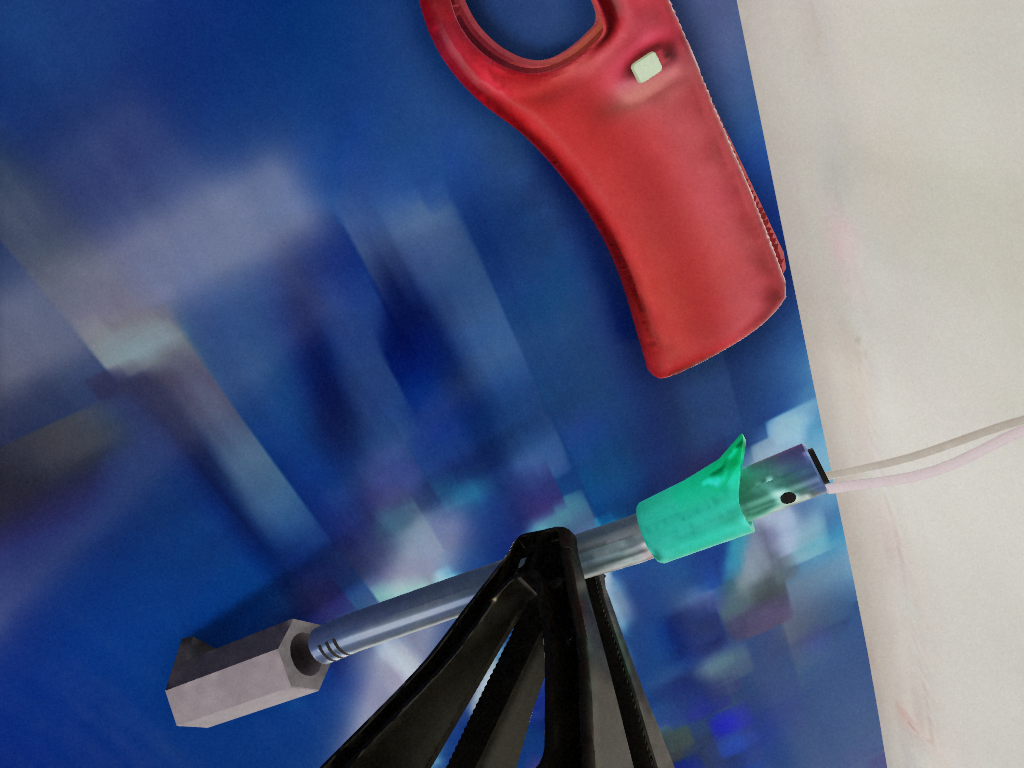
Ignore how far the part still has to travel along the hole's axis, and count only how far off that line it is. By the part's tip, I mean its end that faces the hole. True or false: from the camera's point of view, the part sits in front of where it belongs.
True

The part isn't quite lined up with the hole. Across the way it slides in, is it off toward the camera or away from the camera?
toward

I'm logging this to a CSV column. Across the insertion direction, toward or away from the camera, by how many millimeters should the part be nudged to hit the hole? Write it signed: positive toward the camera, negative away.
-5
